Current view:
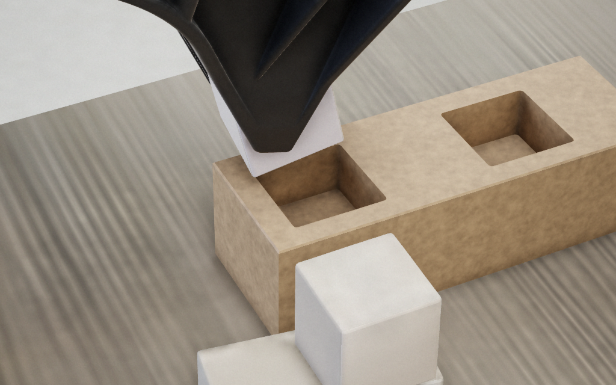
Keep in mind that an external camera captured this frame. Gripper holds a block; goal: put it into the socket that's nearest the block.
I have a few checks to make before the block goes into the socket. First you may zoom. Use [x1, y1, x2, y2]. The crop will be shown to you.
[160, 0, 510, 350]
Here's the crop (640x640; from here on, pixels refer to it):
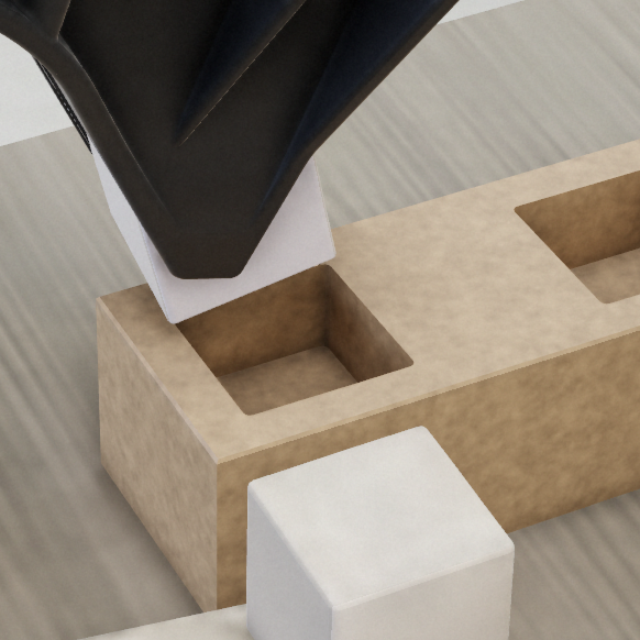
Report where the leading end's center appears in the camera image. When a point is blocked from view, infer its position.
(222, 233)
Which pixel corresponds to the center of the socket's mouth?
(289, 337)
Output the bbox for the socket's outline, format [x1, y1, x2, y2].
[164, 261, 416, 418]
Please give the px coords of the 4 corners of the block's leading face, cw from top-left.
(109, 210), (272, 143), (338, 257), (169, 327)
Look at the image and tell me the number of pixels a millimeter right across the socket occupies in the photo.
6.2
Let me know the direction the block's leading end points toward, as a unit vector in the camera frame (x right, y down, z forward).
[0.17, 0.63, 0.76]
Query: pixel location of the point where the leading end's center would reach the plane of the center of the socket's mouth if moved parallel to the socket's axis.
(222, 274)
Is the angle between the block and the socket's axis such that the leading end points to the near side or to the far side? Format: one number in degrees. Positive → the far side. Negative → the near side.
11
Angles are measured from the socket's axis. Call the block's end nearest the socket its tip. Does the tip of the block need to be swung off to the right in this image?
No.
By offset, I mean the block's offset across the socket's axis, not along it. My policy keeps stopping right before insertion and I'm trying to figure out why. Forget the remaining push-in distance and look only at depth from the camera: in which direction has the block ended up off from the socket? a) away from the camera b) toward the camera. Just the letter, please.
a
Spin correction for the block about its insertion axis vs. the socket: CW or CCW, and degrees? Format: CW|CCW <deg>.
CCW 6
